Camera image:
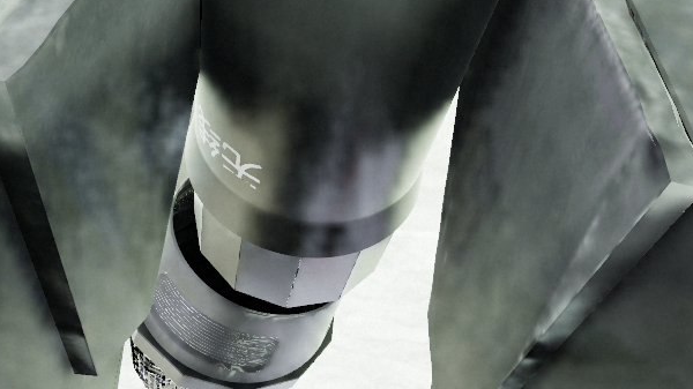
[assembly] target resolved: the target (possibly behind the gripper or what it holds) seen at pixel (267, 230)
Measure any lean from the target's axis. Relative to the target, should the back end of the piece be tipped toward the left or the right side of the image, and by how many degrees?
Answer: Toward the right side, 10 degrees
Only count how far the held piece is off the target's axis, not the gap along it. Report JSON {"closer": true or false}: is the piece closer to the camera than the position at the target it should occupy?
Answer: {"closer": true}
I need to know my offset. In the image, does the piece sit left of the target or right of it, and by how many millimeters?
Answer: Right of it, 3.1 mm
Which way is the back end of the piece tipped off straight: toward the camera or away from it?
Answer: The back end is tipped toward the camera.
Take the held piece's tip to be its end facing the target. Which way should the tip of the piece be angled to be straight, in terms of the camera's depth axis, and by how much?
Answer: Toward the camera, 11°
